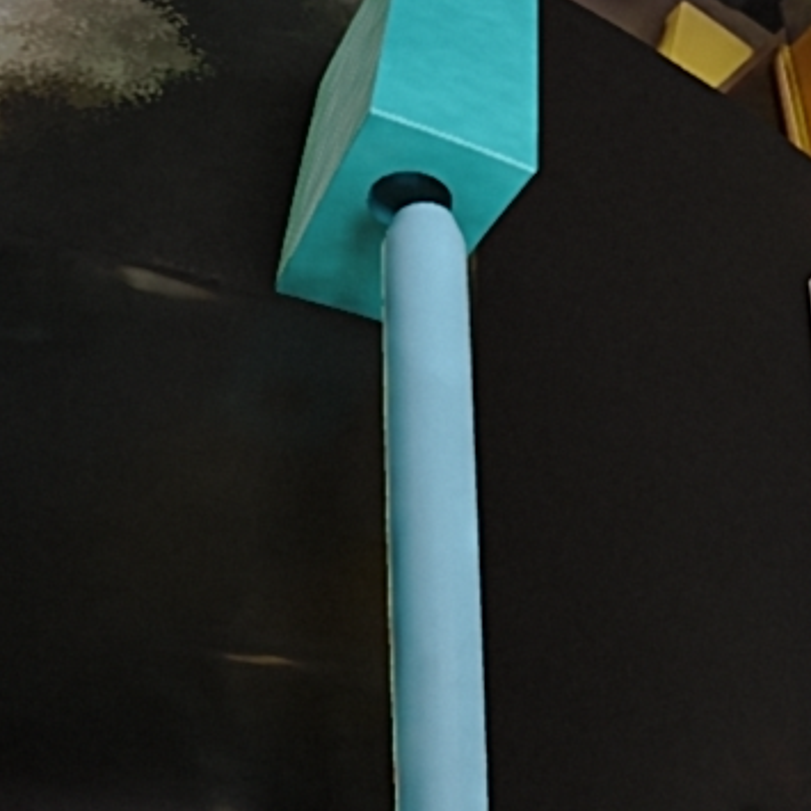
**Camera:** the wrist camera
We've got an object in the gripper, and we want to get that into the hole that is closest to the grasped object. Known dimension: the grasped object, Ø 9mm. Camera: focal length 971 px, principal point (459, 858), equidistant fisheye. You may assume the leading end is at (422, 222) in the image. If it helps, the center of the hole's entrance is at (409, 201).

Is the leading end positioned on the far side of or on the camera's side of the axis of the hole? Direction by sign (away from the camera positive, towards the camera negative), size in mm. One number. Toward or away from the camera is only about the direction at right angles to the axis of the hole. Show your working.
Leading end at (422, 222), hole at (409, 201)
Gap along the axis ≈ 9.8 mm
Pushed straight in, it lands at (428, 168)
Its miss has a component of 33.7 px towards the camera
Scale that way ≈ 5.77 px/mm
Offset = 33.7 / 5.77 = 5.8 mm
Answer: -5.8
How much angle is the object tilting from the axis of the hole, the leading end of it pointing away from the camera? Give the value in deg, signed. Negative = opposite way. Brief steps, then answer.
If it were straight, the object would be seen about 44° from end-on
It's seen about 50° from end-on
Its back end leans 50 - 44 = 6° away from the camera, so its leading end points towards the camera
Answer: -6
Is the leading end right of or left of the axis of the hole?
right
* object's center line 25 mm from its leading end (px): (428, 404)
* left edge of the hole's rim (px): (366, 197)
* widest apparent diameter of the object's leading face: 69 px
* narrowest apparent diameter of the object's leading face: 42 px
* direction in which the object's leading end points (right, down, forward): [-0.04, -1.00, 0.05]
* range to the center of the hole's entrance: 12.8 cm
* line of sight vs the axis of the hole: 43°
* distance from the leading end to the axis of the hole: 6.1 mm
